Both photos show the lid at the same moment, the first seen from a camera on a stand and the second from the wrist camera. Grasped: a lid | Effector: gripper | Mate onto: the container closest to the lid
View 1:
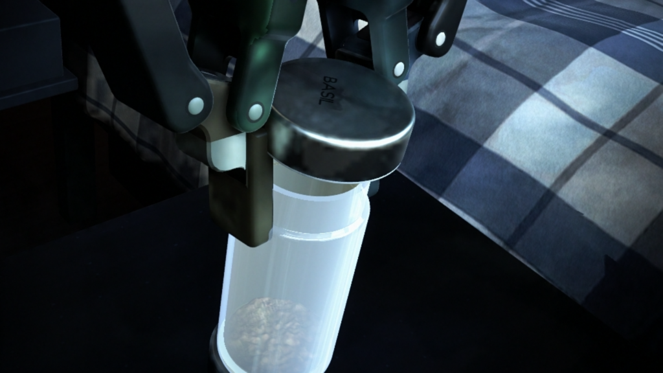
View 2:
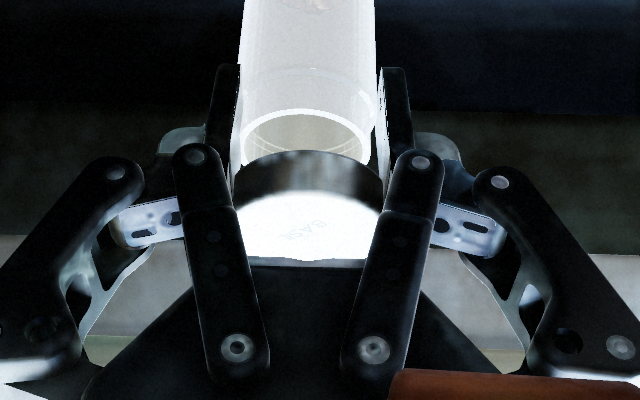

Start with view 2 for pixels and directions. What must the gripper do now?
Tilt the lid's back end 2 deg toward the camera, pivoting on its leading end. Shift the lid 1.8 mm left and 4.6 mm toward the camera. Then slide it straight on.
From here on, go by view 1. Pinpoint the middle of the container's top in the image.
[309, 160]
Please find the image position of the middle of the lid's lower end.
[329, 136]
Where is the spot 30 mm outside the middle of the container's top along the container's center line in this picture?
[325, 71]
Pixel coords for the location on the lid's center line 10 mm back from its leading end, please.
[336, 107]
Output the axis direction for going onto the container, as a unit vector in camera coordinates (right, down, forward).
[-0.16, 0.79, 0.59]
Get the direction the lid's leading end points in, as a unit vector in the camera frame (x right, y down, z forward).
[-0.20, 0.77, 0.61]
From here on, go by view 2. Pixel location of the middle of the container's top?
[303, 152]
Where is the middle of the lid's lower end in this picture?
[307, 193]
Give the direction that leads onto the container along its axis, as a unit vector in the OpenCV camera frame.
[0.03, -0.83, 0.55]
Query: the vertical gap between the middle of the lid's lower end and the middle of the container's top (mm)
10.9 mm
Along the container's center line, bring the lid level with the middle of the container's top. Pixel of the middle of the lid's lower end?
[309, 162]
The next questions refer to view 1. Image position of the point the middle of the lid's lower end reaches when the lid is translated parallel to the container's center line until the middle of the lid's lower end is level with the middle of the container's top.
[323, 166]
